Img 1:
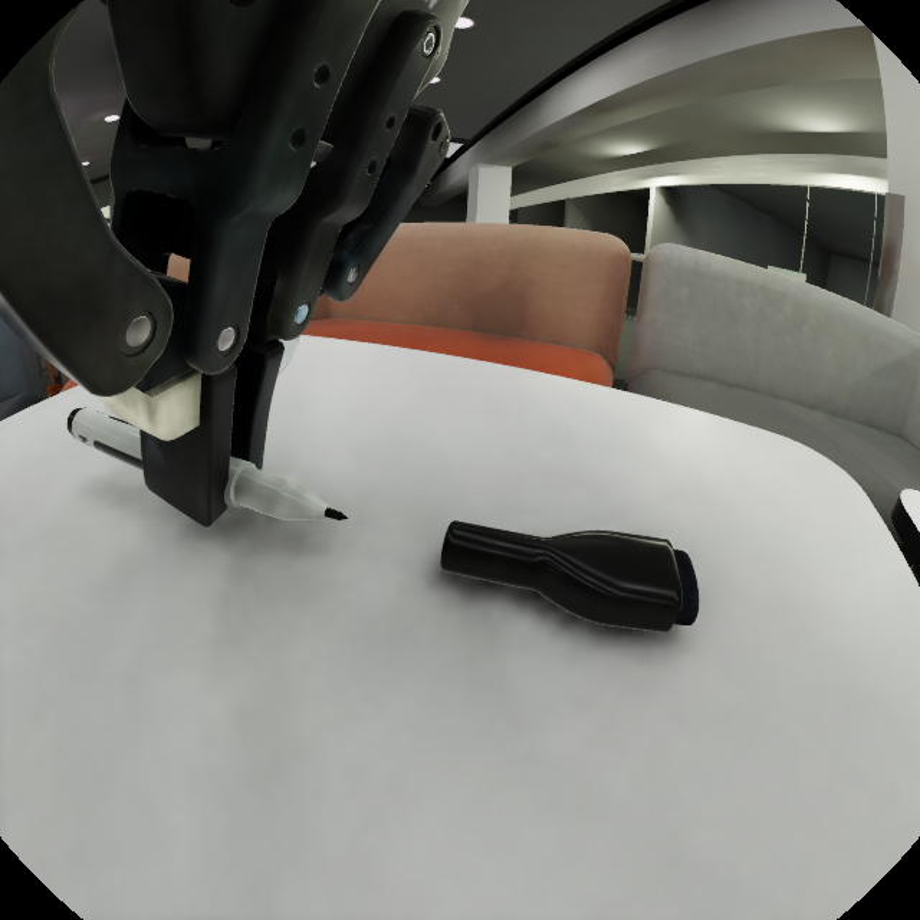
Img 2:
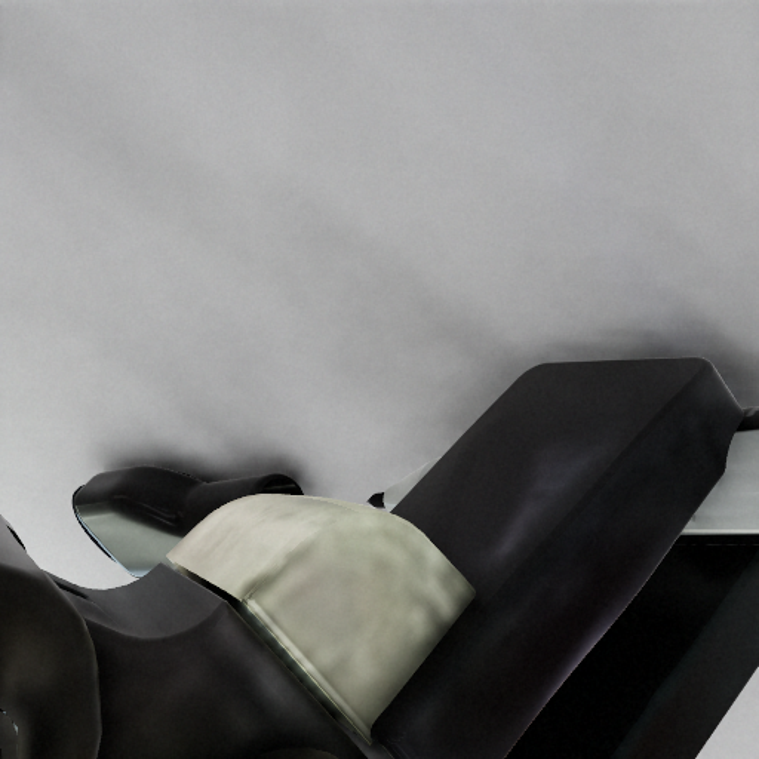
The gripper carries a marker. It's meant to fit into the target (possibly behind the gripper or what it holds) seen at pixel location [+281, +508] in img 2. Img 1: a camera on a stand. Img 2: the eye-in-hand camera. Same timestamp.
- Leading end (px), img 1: (348, 518)
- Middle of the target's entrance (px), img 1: (447, 545)
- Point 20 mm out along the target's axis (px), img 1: (354, 523)
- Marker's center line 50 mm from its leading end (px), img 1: (172, 460)
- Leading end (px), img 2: (366, 501)
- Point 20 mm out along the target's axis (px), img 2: (385, 498)
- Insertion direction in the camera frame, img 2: [-0.72, 0.17, 0.67]
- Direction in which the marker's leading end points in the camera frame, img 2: [-0.63, 0.15, 0.76]
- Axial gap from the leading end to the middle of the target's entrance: 20 mm
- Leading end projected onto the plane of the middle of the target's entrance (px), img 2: (262, 512)
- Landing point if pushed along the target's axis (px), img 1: (445, 541)

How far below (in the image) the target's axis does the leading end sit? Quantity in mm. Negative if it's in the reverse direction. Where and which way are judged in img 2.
0

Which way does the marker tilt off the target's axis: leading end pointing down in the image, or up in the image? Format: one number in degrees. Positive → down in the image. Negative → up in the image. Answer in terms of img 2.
-1

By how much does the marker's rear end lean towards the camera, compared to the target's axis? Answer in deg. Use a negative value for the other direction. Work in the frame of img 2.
8

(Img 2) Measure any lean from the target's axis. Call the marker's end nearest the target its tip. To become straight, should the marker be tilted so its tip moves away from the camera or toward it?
It should be tilted so its tip moves toward the camera.

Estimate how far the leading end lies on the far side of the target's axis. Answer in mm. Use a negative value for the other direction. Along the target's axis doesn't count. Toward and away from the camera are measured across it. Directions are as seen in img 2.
-3

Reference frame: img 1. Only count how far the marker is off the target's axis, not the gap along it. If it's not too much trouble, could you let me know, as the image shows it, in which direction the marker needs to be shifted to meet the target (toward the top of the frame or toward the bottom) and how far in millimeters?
Toward the bottom of the frame, 1 mm

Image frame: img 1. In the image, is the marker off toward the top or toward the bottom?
Top
